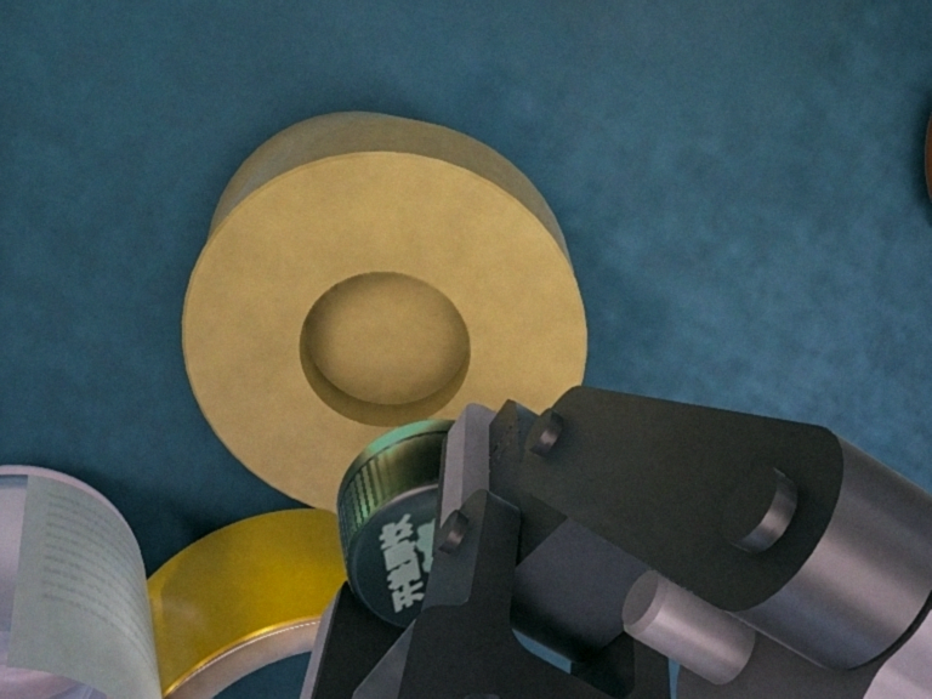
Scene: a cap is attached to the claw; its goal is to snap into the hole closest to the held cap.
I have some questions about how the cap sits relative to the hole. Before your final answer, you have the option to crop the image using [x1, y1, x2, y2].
[180, 269, 610, 699]
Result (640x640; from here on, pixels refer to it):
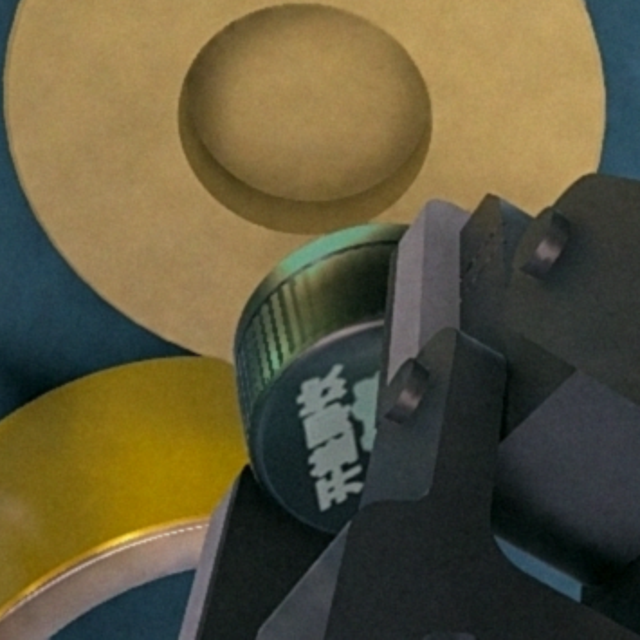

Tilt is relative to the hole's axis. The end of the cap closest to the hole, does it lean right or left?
It leans left.

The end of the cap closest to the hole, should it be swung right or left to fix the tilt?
It should be swung right.

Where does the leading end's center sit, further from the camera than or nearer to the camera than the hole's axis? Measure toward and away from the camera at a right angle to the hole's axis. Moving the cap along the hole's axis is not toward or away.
further

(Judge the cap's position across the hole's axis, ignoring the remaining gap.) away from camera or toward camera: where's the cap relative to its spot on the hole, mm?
away from camera, 9.6 mm

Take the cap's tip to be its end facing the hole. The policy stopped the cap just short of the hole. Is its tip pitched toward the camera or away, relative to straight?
Its tip is pitched toward the camera.

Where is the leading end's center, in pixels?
(371, 339)

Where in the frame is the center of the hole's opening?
(305, 122)

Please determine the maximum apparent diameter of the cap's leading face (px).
277 px

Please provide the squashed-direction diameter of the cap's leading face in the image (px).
218 px

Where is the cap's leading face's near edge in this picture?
(385, 221)

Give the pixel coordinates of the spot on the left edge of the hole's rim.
(177, 110)

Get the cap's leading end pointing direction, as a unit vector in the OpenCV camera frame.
[-0.22, -0.48, 0.85]

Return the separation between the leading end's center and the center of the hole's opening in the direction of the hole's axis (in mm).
34.2 mm

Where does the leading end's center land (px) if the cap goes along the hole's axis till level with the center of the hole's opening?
(377, 196)
